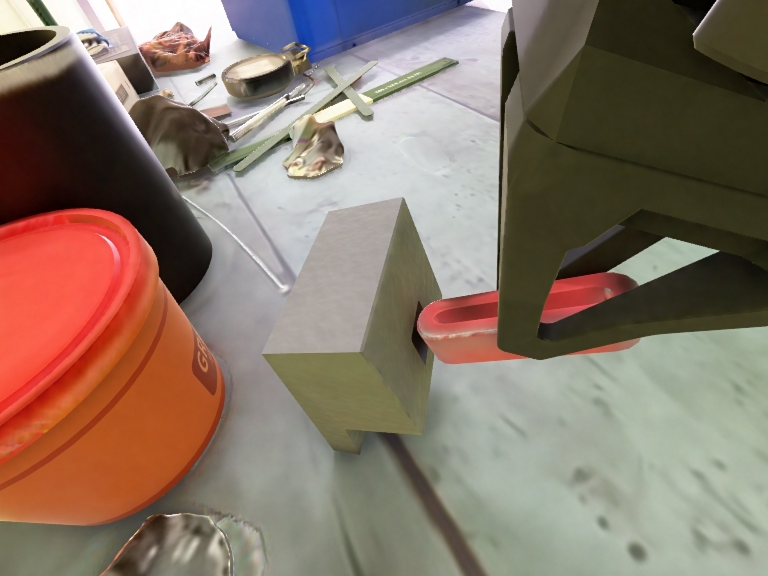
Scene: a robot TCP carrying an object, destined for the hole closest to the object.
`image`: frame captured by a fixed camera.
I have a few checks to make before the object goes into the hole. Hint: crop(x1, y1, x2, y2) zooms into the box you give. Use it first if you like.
crop(340, 160, 630, 450)
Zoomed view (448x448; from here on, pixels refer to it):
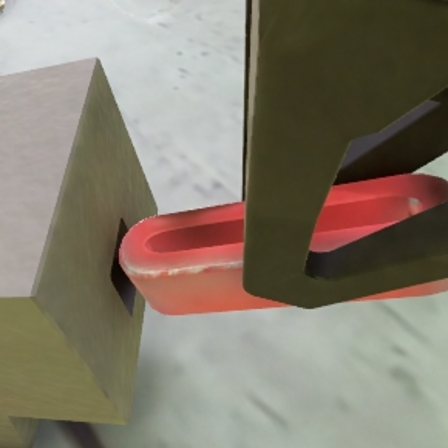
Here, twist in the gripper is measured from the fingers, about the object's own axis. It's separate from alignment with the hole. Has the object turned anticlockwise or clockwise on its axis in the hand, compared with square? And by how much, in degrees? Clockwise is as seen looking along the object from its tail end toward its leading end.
1 deg anticlockwise
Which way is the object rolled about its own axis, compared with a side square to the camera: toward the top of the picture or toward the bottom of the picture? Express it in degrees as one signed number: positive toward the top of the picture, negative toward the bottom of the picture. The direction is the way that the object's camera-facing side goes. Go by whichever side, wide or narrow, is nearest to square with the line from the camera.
35
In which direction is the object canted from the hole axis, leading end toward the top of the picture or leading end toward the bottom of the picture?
down
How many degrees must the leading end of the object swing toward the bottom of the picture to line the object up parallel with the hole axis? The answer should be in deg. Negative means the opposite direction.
-5
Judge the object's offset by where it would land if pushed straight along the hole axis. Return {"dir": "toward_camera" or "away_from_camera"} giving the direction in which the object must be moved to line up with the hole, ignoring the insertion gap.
{"dir": "away_from_camera"}
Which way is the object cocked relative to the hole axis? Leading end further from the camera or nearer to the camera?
further
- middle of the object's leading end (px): (131, 268)
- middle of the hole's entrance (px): (126, 266)
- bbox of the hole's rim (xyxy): [109, 215, 140, 318]
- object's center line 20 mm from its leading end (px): (216, 257)
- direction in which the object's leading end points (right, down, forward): [-0.87, 0.17, 0.47]
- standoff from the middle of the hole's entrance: 2.7 mm
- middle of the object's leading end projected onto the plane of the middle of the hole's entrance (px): (120, 268)
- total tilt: 7 deg
